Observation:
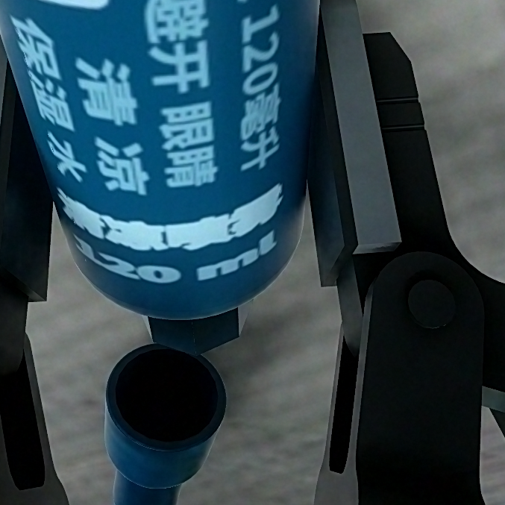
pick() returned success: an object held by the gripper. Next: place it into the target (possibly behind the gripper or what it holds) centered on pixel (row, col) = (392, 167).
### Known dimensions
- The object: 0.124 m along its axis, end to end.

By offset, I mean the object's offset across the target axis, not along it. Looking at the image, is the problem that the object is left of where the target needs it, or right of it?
It's right of it.
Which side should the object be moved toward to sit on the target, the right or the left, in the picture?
left
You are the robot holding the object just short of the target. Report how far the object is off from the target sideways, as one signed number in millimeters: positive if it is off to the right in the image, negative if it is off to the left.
+1.8 mm
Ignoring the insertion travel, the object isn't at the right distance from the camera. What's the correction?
Move it farther from the camera.
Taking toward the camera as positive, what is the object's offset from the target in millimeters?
5.3 mm
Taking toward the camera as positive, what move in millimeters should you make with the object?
-5.3 mm
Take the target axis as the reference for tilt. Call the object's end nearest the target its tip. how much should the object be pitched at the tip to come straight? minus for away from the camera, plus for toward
+11°
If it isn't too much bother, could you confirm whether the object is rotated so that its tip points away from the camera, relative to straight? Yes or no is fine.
Yes
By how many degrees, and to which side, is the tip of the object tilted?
11° to the right
